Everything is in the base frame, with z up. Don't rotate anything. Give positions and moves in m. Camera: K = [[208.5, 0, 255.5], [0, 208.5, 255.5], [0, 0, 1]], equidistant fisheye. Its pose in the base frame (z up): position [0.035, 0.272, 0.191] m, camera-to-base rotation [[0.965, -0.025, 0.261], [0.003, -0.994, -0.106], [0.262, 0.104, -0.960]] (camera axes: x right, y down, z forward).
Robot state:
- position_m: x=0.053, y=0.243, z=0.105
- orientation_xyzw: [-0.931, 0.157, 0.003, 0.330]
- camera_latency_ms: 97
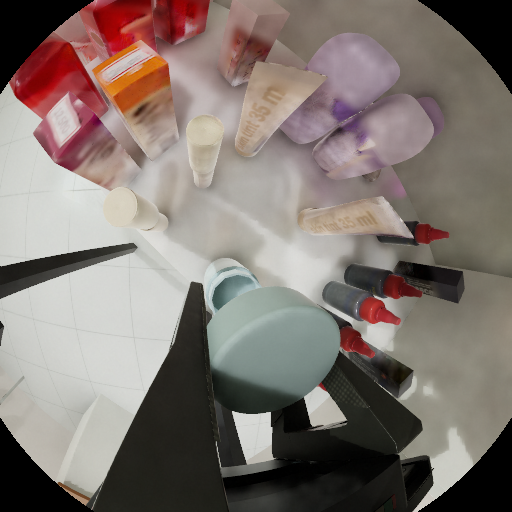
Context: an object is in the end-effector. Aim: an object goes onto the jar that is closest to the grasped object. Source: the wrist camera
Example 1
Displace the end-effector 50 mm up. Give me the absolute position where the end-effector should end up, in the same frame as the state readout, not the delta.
x=0.053, y=0.243, z=0.155
